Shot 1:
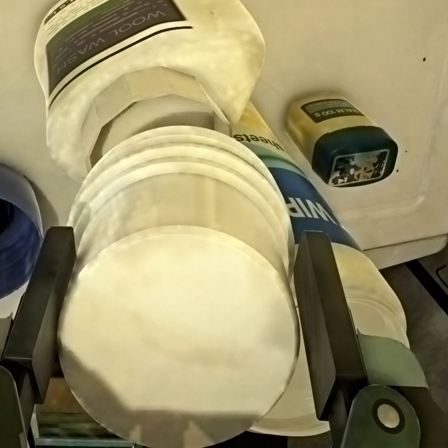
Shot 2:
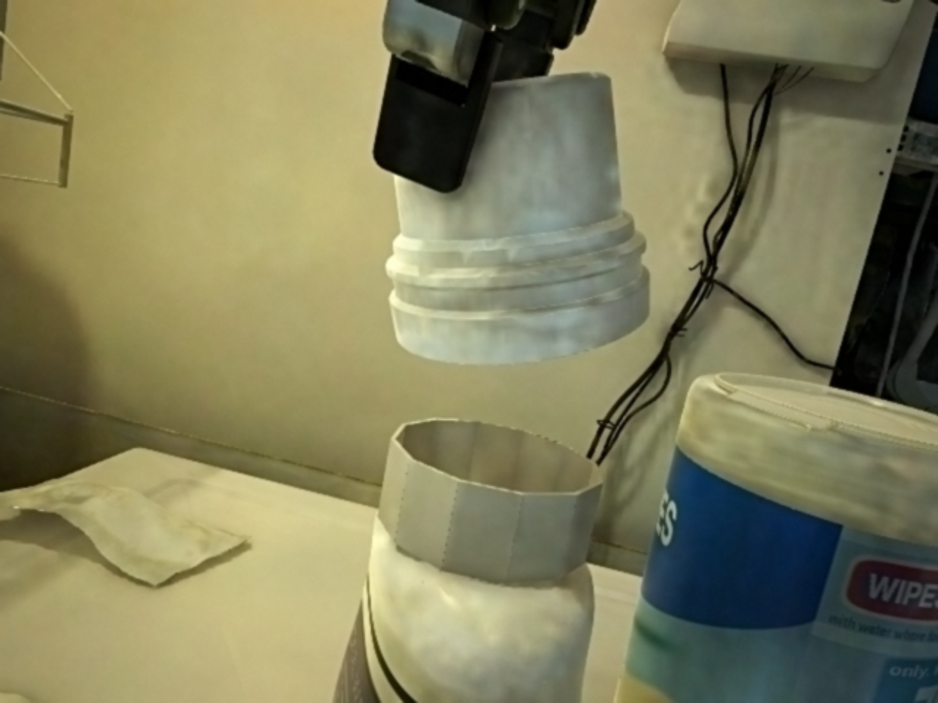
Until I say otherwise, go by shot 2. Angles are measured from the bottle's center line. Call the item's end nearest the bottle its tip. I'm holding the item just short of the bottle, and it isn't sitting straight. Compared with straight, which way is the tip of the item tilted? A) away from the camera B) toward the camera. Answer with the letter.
A
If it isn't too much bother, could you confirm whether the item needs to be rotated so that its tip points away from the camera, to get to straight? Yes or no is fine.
No
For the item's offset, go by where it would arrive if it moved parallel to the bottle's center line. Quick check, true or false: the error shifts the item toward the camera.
True
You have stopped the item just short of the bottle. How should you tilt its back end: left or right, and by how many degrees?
Right, 16°
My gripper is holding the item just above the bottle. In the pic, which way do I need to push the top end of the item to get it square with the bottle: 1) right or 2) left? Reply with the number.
1
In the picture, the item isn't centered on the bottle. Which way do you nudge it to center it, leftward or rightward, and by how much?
Rightward, 0.8 mm
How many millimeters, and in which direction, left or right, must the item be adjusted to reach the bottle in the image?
0.8 mm, right
